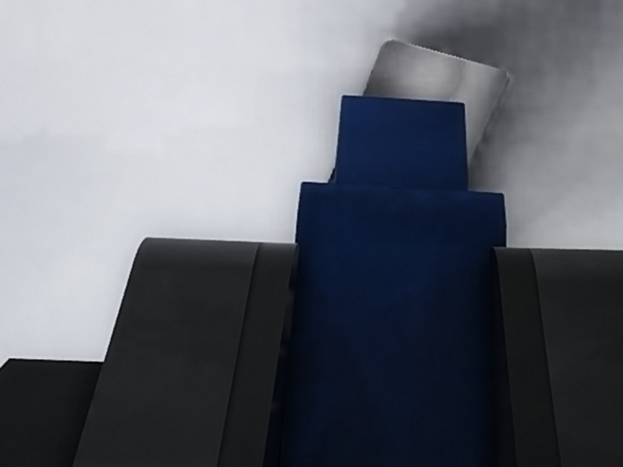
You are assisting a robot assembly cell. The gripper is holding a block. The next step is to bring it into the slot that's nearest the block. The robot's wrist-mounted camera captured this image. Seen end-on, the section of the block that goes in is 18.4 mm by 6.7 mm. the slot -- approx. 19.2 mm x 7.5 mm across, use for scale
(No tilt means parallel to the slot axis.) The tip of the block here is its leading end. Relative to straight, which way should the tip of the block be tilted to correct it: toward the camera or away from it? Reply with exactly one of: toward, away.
toward
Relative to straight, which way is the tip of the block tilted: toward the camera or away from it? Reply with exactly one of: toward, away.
away
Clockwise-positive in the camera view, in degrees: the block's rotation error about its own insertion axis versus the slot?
-13°
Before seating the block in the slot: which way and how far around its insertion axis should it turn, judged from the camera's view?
clockwise 13°
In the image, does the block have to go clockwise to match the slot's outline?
Yes.
